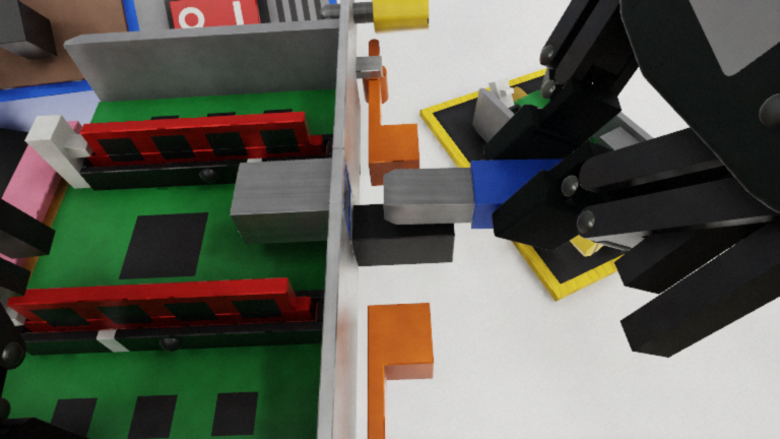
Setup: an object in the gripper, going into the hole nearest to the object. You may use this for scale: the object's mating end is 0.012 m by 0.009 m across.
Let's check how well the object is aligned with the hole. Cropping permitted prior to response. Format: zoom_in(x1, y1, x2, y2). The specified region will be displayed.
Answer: zoom_in(280, 90, 540, 350)
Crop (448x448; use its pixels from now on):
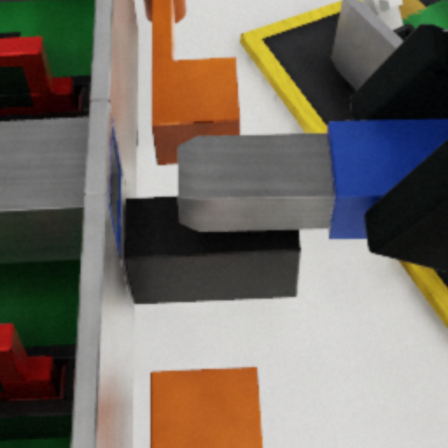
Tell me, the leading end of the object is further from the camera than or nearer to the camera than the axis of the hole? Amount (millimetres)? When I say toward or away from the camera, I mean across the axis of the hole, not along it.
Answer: Hard to tell from this view: probably between 3.0 mm nearer and 8.0 mm further. A closer look or another angle would help.
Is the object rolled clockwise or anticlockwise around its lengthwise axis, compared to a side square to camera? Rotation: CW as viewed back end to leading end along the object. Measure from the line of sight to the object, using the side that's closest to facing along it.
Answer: Clockwise
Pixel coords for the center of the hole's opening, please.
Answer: (115, 186)
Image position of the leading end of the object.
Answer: (178, 184)
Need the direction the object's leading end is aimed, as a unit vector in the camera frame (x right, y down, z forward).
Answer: [-1.00, 0.02, 0.03]
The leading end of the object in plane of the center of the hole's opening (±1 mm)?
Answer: No
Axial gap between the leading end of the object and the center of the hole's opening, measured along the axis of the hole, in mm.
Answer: 9.4 mm
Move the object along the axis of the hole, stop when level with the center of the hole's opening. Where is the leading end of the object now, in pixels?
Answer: (117, 187)
